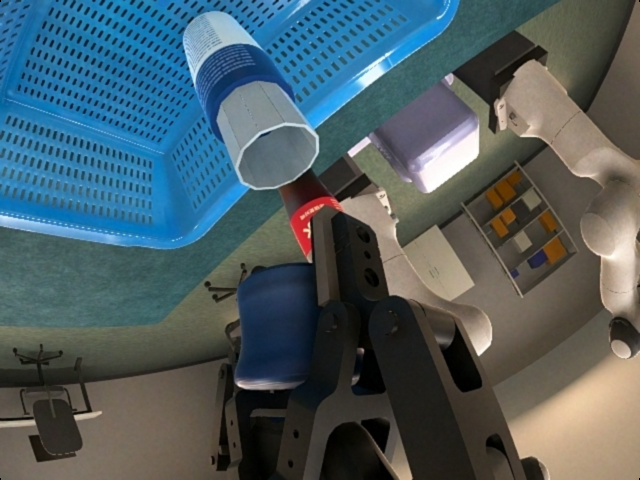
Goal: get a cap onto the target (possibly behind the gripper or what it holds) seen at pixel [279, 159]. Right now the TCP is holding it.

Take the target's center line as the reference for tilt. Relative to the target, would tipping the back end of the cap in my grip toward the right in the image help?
Yes
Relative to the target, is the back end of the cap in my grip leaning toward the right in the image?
No
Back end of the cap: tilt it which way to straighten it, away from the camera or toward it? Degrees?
Away from the camera, 11°
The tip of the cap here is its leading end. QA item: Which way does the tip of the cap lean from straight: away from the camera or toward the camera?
The tip leans 11° away from the camera.
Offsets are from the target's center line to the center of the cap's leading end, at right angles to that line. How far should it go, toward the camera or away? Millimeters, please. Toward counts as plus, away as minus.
+16.2 mm
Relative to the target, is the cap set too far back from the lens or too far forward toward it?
Too far back from the lens, 16.2 mm.
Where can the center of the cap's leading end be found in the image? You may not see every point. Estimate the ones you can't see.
(293, 287)
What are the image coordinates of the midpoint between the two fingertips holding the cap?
(298, 257)
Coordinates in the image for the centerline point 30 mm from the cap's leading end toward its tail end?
(301, 361)
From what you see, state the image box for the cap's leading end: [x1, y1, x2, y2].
[241, 262, 344, 305]
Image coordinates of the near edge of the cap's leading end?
(280, 264)
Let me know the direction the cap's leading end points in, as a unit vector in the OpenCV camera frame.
[-0.13, -0.83, 0.54]
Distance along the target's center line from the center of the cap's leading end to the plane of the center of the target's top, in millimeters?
48.1 mm
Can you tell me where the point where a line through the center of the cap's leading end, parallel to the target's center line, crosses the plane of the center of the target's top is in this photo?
(252, 196)
